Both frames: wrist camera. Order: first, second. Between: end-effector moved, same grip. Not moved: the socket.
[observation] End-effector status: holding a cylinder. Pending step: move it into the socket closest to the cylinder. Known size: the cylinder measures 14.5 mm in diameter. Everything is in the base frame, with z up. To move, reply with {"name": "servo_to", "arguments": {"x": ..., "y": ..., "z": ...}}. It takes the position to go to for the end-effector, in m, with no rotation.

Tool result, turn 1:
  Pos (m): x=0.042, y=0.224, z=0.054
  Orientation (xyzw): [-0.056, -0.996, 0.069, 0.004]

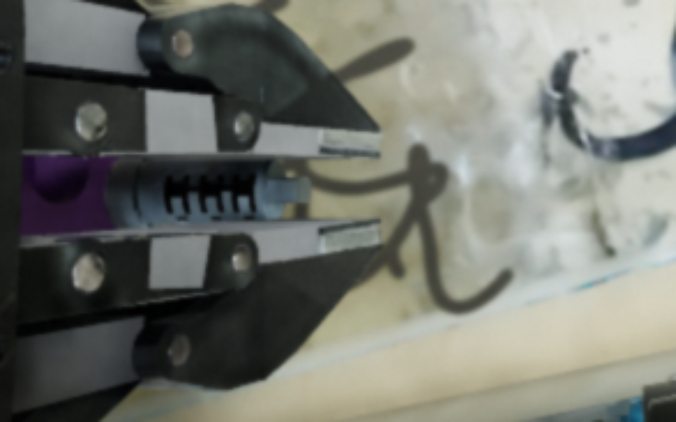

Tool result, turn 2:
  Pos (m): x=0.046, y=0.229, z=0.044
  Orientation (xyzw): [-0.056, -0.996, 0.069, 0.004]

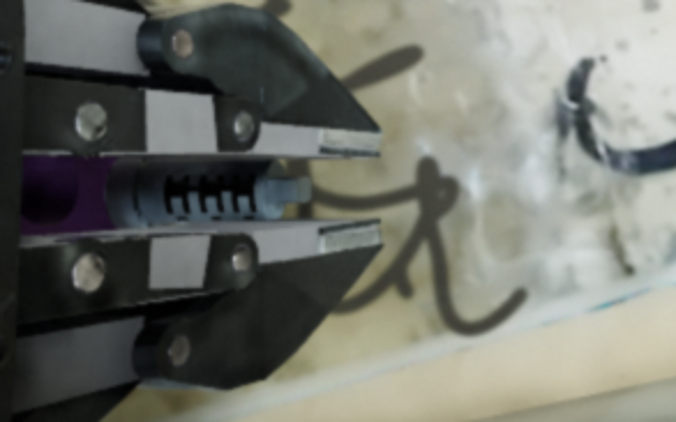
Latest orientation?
[-0.056, -0.996, 0.069, 0.004]
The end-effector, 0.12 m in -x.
{"name": "servo_to", "arguments": {"x": -0.074, "y": 0.229, "z": 0.044}}
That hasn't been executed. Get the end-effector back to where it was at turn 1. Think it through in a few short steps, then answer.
Now at x=0.046, y=0.229, z=0.044
Move by x=-0.004, y=-0.005, z=0.010
x: 0.046 - 0.004 = 0.042
y: 0.229 - 0.005 = 0.224
z: 0.044 + 0.010 = 0.054
So: {"name": "servo_to", "arguments": {"x": 0.042, "y": 0.224, "z": 0.054}}
